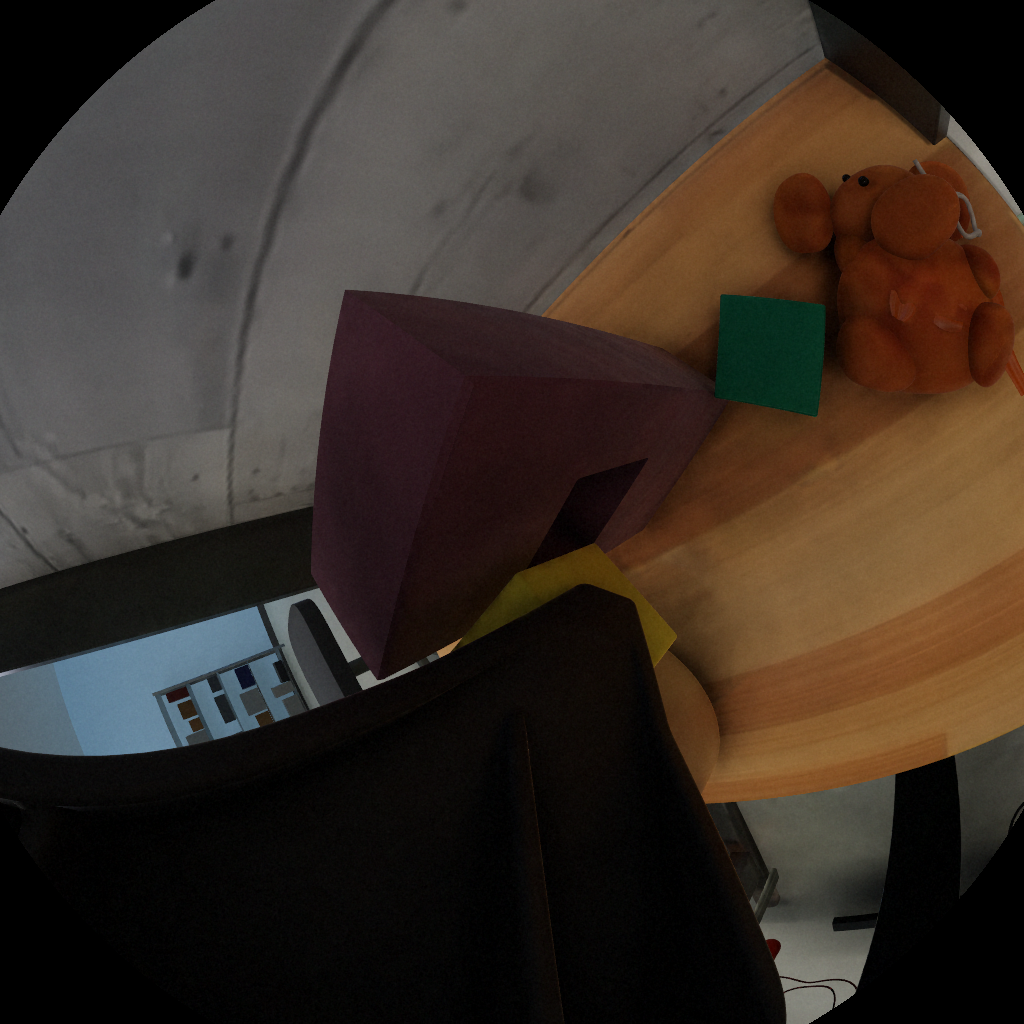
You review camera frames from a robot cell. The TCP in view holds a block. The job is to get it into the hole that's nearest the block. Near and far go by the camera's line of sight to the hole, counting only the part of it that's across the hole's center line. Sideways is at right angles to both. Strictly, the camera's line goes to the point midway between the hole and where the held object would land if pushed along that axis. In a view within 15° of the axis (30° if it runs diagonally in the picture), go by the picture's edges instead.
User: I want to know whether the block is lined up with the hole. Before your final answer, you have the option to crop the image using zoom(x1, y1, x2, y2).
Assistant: zoom(230, 370, 640, 780)
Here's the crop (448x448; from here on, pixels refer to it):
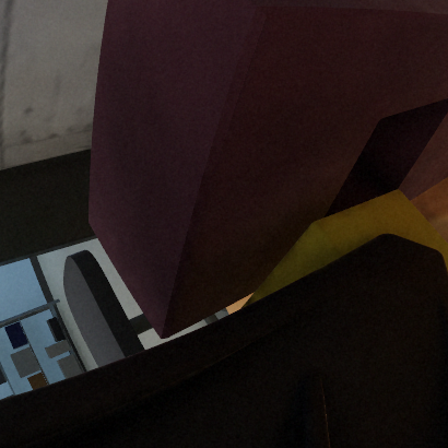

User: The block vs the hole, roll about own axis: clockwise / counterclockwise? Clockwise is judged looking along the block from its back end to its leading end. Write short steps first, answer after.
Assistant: Across its leading end, its midline runs from [285, 288] to [362, 201]
Matched to the hole, that would run from [291, 284] to [355, 204]
So it's rolled about 8° clockwise
Answer: clockwise

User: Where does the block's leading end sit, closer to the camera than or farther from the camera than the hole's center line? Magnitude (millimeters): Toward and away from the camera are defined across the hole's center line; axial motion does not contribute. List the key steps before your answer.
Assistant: Leading end at [319, 249], hole at [388, 166]
Gap along the axis ≈ 3.6 mm
Pushed straight in, it lands at [308, 237]
Its miss has a component of 7.3 px closer to the camera
Scale that way ≈ 1.39 px/mm
Offset = 7.3 / 1.39 = 5.3 mm
Answer: closer, 5.3 mm

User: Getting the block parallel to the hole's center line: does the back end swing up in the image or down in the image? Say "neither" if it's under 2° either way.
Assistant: up

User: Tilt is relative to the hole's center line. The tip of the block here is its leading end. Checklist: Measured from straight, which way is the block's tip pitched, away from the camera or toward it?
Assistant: The tip is pitched 2° toward the camera.

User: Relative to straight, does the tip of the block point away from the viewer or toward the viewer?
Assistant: toward

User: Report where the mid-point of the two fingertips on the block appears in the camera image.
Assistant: [361, 291]

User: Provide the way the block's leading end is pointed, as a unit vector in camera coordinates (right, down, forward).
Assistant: [-0.60, -0.70, 0.38]

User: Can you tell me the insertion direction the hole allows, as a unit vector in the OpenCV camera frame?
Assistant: [-0.65, -0.64, 0.41]

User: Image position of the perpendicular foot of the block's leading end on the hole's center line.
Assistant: [400, 177]
